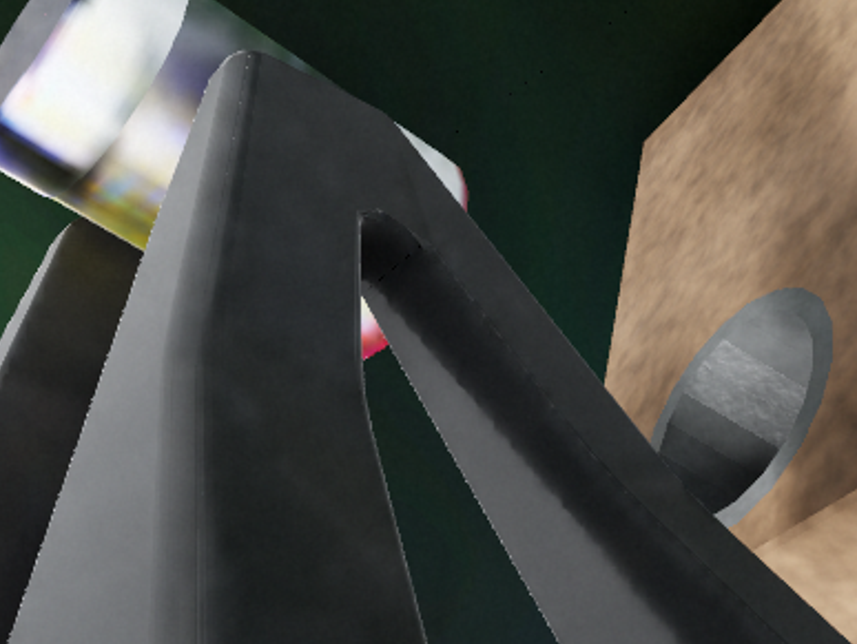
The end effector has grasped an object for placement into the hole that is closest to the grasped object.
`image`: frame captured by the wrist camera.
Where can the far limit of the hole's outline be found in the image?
(684, 389)
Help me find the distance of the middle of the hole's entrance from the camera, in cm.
10.9 cm
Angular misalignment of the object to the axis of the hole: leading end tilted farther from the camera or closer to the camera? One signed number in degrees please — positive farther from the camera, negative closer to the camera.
+18
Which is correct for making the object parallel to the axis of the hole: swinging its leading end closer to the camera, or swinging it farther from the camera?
Closer
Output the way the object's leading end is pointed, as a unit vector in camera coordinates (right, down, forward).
[0.78, 0.50, 0.37]
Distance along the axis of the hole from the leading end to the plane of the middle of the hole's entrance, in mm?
30.8 mm
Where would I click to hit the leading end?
(390, 260)
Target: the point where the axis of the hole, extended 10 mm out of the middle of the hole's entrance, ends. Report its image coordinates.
(627, 353)
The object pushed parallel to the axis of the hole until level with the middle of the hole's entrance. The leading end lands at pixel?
(710, 448)
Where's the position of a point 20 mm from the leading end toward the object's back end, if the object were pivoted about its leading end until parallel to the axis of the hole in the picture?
(174, 134)
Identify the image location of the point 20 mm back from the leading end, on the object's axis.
(188, 133)
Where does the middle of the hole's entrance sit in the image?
(729, 413)
